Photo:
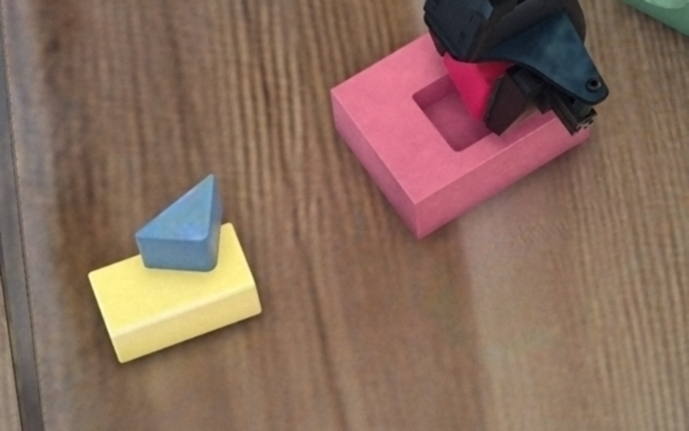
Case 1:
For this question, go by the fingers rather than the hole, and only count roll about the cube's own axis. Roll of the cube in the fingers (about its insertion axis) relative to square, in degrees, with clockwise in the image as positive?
9.7°
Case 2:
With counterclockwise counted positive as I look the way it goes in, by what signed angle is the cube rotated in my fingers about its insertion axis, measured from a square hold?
-9.7°
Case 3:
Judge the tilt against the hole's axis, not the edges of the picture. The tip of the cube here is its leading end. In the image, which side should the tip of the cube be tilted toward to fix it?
Right
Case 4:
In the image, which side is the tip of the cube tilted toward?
Left
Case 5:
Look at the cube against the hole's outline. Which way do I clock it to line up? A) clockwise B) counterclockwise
B
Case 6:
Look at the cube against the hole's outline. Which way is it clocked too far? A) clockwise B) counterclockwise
A
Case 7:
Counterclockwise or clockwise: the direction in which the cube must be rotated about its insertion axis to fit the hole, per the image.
counterclockwise
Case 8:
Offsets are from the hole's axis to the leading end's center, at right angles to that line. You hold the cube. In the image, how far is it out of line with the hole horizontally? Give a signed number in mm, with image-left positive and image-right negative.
-9.7 mm
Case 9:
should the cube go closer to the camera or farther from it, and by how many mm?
closer to the camera, 8.4 mm
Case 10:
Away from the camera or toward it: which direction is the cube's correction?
Toward the camera.
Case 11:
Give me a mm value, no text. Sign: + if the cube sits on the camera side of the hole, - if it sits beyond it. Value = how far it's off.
-8.4
